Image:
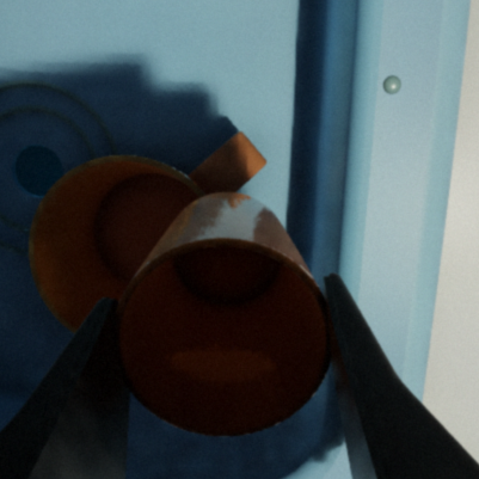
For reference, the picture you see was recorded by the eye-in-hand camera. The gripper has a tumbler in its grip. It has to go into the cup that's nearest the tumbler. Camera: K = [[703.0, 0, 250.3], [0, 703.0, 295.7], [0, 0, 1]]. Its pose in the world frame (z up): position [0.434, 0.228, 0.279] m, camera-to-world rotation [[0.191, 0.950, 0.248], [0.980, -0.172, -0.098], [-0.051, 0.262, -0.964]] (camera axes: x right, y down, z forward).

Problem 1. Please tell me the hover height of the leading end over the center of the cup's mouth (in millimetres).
22.8 mm
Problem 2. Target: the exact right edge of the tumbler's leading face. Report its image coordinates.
(287, 248)
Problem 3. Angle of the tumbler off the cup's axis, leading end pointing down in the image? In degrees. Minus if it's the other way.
-8.1
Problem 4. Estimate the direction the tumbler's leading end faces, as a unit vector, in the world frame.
[-0.15, -0.04, -0.99]
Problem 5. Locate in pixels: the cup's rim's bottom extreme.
(131, 348)
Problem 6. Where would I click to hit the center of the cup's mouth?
(127, 257)
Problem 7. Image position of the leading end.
(227, 249)
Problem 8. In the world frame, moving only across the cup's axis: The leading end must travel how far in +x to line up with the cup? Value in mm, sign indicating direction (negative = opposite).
1.4
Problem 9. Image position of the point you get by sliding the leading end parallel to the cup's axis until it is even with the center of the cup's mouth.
(234, 233)
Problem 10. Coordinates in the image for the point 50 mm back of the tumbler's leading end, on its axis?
(223, 338)
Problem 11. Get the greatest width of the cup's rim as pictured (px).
193 px
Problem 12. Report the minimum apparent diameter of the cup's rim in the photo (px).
181 px
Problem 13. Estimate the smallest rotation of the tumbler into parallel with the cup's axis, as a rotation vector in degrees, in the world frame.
[2, -9, 0]
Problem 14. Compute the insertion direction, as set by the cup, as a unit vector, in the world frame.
[0.00, 0.00, -1.00]
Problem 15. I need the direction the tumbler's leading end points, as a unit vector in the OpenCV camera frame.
[-0.02, -0.40, 0.92]
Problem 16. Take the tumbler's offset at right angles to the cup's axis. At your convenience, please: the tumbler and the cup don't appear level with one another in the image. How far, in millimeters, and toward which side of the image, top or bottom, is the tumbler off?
Toward the top, 7.5 mm
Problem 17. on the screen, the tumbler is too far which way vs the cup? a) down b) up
b
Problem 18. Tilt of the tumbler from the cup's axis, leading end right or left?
left
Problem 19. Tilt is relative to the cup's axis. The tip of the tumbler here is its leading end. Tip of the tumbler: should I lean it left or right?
Right.
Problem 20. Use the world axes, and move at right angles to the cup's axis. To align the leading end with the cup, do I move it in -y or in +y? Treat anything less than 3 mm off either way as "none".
-y
